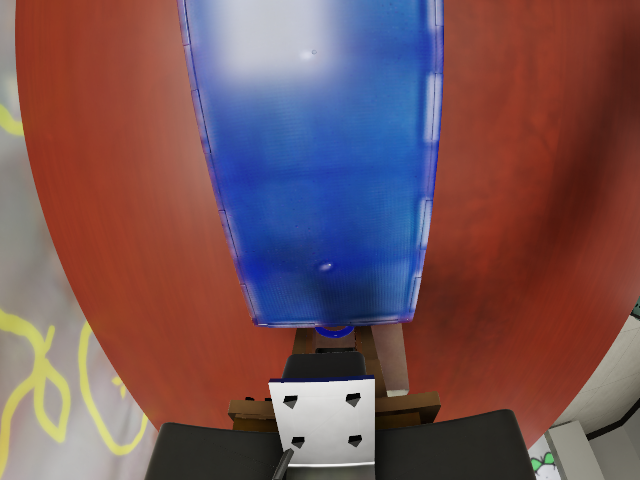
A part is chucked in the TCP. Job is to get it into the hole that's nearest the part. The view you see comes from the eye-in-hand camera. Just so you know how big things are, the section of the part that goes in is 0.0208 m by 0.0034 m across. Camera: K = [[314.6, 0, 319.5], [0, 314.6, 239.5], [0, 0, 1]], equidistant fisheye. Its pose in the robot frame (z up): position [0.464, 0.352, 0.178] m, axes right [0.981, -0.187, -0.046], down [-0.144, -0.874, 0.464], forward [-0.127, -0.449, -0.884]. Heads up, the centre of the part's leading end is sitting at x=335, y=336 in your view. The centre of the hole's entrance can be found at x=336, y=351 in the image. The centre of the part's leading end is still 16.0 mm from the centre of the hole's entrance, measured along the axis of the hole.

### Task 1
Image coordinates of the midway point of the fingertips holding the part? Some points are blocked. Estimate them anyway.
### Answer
x=333, y=319
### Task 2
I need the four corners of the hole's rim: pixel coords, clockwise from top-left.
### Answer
x=318, y=348, x=354, y=347, x=355, y=354, x=317, y=354
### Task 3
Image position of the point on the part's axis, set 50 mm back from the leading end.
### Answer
x=330, y=266
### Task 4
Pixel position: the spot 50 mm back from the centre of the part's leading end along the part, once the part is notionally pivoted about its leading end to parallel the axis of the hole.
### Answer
x=330, y=282
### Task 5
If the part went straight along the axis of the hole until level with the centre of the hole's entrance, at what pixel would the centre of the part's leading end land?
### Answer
x=336, y=348
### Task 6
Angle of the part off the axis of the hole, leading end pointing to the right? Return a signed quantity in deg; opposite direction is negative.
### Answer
-1
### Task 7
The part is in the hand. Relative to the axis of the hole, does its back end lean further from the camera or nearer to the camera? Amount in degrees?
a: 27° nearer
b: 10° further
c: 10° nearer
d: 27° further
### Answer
b
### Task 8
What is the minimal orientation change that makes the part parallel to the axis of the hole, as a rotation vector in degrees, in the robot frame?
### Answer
[10, -1, 0]
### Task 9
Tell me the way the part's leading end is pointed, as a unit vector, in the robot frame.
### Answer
[-0.12, -0.98, -0.14]
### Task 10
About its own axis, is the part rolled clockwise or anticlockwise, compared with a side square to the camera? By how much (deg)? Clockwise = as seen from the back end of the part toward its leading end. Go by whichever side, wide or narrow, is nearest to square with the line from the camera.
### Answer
clockwise, 2°
